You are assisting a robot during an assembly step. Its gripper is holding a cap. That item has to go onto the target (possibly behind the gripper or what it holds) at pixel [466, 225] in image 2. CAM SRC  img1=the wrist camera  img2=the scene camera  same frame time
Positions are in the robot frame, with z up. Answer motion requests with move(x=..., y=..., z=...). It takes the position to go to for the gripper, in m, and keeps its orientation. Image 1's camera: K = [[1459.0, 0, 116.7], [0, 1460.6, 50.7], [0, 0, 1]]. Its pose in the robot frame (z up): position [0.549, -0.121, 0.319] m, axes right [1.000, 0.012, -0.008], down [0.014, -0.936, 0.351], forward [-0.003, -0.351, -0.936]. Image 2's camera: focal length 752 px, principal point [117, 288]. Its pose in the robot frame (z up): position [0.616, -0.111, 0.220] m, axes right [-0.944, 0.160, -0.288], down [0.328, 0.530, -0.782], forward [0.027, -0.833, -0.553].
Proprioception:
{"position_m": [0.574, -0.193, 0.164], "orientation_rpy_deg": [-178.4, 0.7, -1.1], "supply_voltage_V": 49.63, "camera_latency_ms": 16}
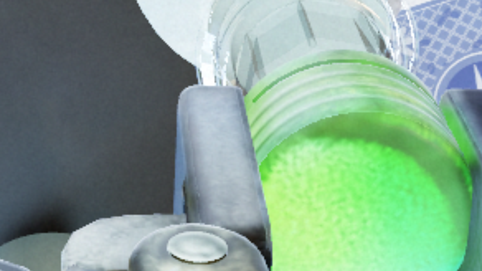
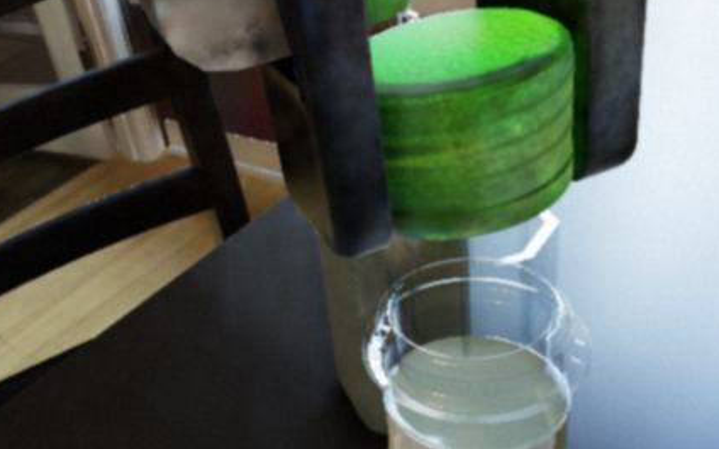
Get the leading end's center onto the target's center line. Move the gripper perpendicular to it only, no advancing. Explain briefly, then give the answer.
Now at [0.574, -0.193, 0.164]
Move by [0.000, 0.002, 0.000]
x: 0.574 + 0.000 = 0.574
y: -0.193 + 0.002 = -0.191
z: 0.164 + 0.000 = 0.164
Answer: move(x=0.574, y=-0.191, z=0.164)

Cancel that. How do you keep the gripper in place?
move(x=0.574, y=-0.193, z=0.164)
